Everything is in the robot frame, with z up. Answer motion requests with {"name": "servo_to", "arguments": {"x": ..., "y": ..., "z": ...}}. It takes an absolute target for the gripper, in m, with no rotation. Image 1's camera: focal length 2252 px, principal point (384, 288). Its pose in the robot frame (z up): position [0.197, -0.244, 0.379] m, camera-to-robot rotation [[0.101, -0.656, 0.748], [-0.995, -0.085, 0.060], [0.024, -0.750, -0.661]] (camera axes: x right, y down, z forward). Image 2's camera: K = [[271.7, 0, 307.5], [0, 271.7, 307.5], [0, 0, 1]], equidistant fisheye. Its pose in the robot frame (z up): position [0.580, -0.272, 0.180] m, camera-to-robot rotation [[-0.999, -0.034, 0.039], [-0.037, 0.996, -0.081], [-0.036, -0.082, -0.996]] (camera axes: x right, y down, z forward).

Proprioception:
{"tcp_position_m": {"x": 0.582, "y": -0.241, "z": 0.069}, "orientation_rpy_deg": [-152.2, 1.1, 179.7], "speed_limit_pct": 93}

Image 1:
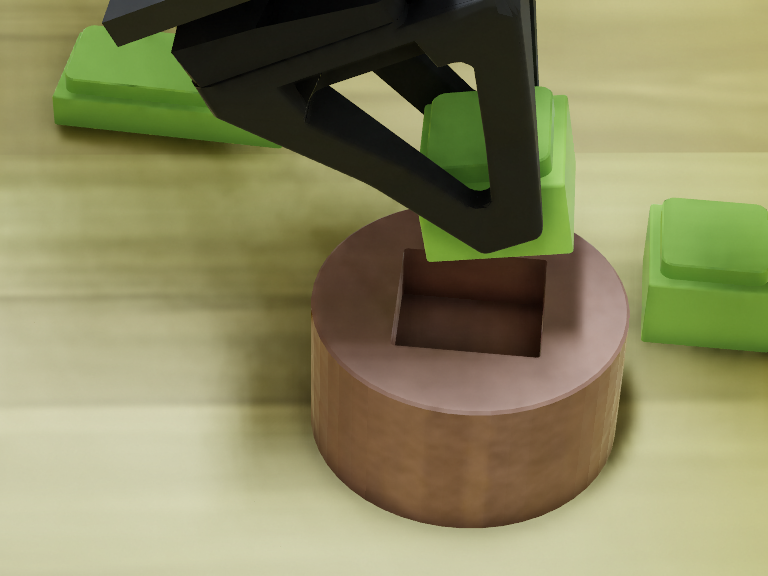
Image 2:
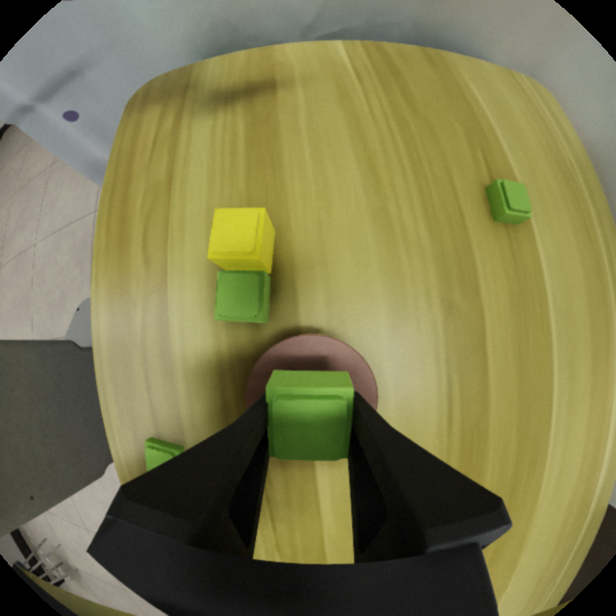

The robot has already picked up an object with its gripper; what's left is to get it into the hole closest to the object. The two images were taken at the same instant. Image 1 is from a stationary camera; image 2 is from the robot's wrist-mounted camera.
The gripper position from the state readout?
{"x": 0.582, "y": -0.241, "z": 0.069}
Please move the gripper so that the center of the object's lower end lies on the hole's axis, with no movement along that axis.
{"name": "servo_to", "arguments": {"x": 0.582, "y": -0.235, "z": 0.069}}
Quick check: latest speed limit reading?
93%
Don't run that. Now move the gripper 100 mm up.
{"name": "servo_to", "arguments": {"x": 0.582, "y": -0.241, "z": 0.169}}
